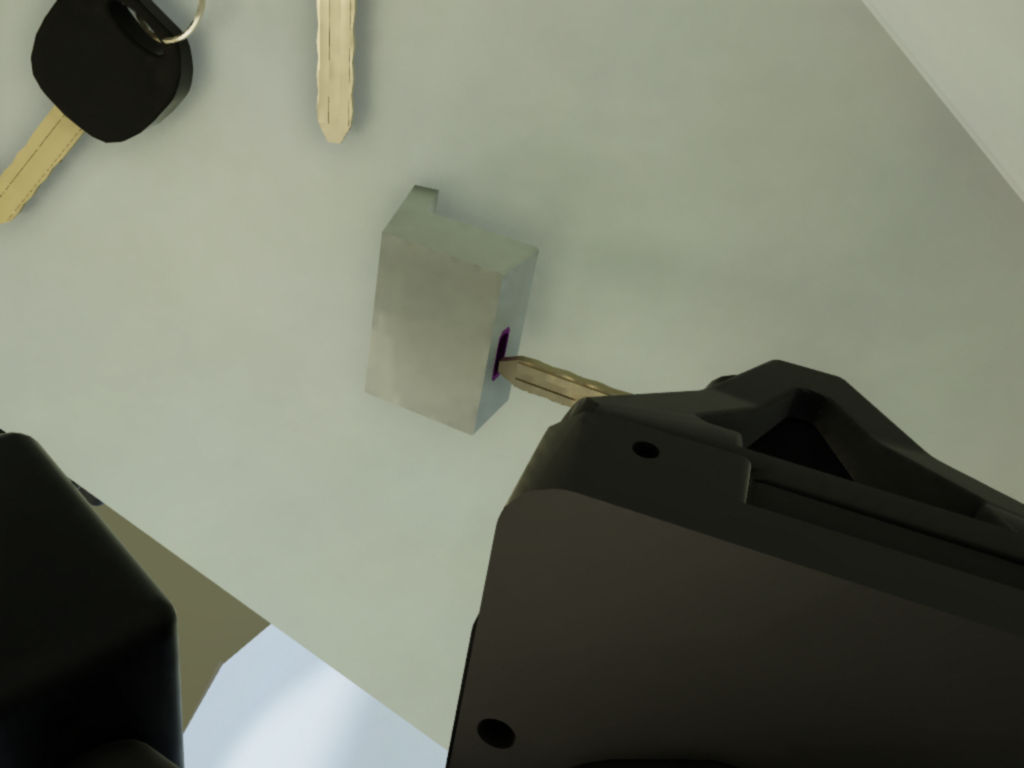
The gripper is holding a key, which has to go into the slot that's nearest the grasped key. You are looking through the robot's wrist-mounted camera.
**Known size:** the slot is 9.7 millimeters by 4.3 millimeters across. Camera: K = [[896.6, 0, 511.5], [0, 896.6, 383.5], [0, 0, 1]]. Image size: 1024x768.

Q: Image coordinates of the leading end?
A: (499,364)
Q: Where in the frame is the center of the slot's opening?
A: (500,354)
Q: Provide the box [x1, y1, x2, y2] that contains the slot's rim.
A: [493, 332, 507, 375]
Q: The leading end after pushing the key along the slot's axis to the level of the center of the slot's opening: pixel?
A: (494,362)
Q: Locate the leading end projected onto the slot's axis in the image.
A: (506,356)
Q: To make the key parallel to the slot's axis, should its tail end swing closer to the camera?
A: Yes
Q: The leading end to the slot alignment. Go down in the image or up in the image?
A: Up
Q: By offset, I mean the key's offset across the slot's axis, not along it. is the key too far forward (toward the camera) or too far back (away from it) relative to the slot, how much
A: too far forward, 1.9 mm
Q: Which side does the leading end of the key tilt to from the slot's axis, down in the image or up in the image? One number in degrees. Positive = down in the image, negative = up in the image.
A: 1
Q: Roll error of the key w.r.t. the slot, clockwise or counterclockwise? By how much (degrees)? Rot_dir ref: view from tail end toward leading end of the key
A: Counterclockwise, 12 deg
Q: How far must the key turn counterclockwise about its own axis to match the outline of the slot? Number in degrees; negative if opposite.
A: -12
